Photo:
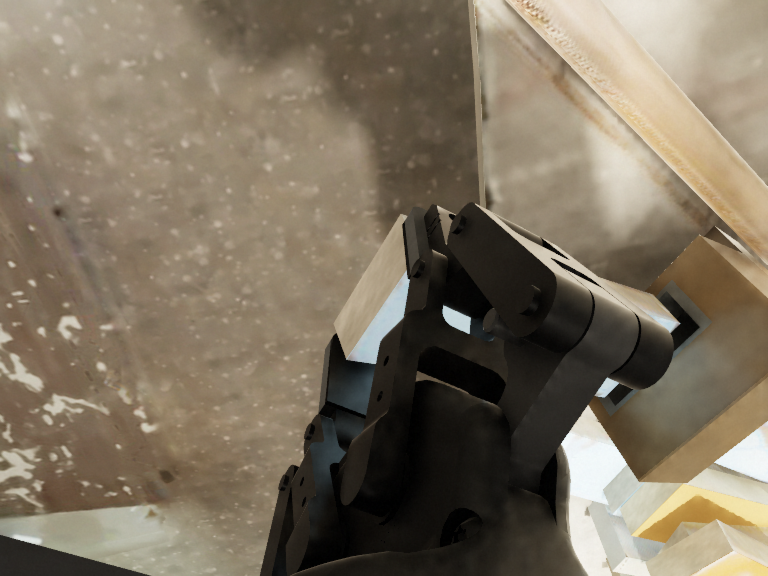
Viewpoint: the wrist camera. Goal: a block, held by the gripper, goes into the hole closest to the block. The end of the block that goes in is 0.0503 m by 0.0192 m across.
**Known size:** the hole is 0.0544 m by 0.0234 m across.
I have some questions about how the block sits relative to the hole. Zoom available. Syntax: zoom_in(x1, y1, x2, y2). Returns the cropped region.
zoom_in(300, 116, 760, 576)
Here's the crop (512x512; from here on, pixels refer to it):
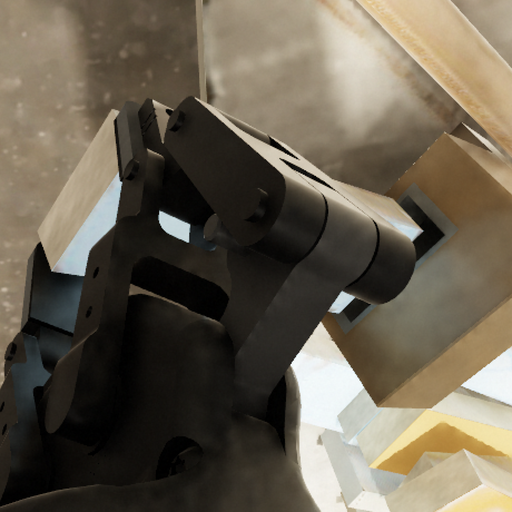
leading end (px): [365, 257]
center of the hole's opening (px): [378, 260]
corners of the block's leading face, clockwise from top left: [393, 199], [423, 231], [339, 313], [315, 280]
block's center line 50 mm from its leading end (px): [287, 239]
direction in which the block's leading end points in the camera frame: [0.82, 0.19, 0.55]
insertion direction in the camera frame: [0.83, 0.18, 0.53]
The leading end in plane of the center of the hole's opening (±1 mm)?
no
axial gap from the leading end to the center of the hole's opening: 3.2 mm
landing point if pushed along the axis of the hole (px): [370, 258]
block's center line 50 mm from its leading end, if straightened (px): [285, 239]
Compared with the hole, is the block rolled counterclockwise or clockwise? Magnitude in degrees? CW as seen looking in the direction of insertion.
counterclockwise, 1.0°
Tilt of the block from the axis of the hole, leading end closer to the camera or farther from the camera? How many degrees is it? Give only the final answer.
farther, 0.9°
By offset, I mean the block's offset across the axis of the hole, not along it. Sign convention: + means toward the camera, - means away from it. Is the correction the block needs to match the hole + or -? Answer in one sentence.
The correction is +.
